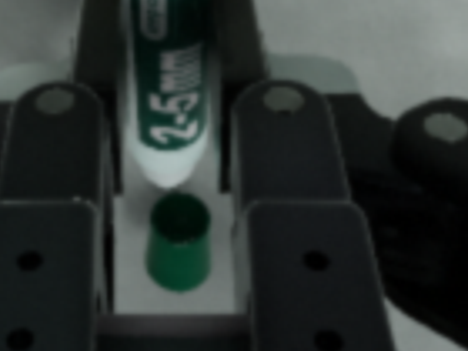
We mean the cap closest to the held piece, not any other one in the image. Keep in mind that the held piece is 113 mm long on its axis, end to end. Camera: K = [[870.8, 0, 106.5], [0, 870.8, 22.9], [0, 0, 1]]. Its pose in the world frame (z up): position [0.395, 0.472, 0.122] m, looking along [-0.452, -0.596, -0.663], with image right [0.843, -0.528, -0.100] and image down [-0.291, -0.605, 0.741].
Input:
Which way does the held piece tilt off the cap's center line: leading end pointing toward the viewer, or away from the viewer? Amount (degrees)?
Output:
Away, 6°
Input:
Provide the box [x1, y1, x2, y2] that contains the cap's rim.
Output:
[153, 194, 206, 242]
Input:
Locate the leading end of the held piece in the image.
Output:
(170, 182)
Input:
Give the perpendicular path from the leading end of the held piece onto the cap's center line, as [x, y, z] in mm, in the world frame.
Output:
[2.4, -1.4, -0.2]
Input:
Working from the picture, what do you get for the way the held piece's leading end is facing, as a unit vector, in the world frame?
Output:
[-0.49, -0.87, -0.10]
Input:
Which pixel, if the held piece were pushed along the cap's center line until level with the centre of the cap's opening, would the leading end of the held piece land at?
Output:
(169, 218)
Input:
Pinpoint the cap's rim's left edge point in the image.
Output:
(153, 216)
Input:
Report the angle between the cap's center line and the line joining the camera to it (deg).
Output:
30°
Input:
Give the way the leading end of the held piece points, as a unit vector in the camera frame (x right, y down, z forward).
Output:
[0.06, 0.59, 0.81]
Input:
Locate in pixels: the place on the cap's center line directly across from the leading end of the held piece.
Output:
(181, 182)
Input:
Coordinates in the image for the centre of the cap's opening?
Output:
(180, 218)
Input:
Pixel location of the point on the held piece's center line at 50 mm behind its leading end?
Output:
(171, 68)
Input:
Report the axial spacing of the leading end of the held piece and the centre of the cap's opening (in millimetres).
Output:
17 mm
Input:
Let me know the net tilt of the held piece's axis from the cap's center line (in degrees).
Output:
6°
